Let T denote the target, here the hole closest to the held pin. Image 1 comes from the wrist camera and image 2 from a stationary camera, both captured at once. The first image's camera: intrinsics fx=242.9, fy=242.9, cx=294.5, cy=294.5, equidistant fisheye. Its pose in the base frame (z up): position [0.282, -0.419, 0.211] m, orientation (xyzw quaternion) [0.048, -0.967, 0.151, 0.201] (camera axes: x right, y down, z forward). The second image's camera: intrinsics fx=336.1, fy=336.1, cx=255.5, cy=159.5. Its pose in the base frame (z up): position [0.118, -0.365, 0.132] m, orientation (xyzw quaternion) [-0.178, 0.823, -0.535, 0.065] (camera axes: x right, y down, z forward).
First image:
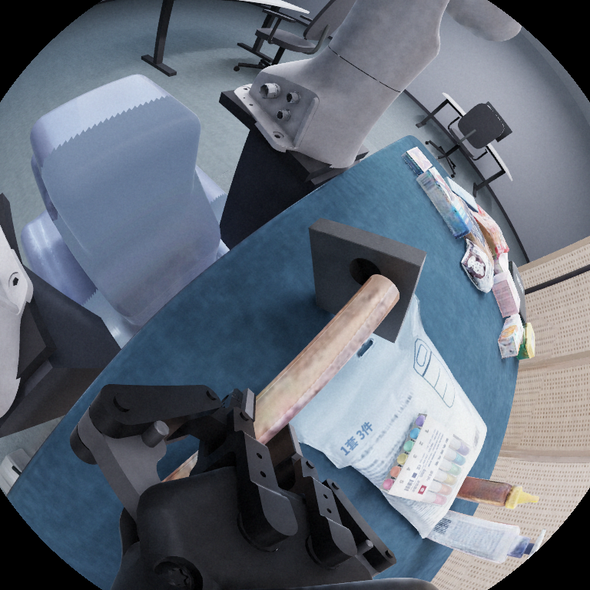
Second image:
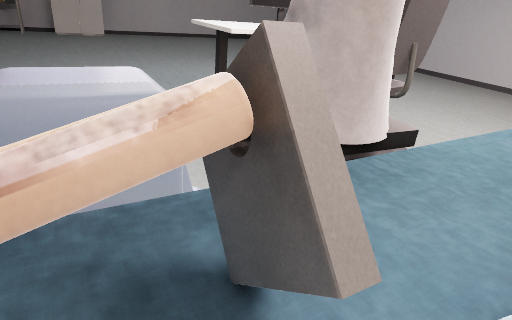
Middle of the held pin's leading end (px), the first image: [386, 286]
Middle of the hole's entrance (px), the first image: [365, 273]
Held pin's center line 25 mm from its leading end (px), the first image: [364, 312]
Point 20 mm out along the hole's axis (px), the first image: [352, 290]
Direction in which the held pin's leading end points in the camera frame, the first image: [0.70, -0.69, 0.21]
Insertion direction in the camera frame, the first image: [0.60, -0.64, 0.48]
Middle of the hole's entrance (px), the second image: [235, 126]
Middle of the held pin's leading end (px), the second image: [238, 103]
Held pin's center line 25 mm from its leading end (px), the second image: [175, 128]
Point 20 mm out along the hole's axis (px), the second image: [190, 130]
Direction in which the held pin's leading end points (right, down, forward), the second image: [0.86, -0.39, 0.34]
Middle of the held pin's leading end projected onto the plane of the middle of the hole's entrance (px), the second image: [253, 102]
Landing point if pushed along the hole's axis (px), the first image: [389, 280]
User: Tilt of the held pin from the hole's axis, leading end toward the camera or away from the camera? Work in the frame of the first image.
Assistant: Toward
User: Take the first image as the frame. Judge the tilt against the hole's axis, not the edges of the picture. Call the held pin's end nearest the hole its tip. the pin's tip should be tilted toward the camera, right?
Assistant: no
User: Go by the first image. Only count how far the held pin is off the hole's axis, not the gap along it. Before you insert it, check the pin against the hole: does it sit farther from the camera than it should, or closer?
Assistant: Closer
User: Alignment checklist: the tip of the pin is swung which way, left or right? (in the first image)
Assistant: right
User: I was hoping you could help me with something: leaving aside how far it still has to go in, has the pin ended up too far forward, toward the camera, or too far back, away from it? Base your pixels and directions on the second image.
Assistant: forward
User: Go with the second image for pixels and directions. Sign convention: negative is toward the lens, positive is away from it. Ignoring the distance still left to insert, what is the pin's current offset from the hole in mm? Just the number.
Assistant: -17.4
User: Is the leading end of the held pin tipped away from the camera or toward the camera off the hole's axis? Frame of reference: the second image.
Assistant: Toward
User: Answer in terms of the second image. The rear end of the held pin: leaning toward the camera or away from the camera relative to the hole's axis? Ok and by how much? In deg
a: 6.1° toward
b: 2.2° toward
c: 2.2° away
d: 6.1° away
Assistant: d
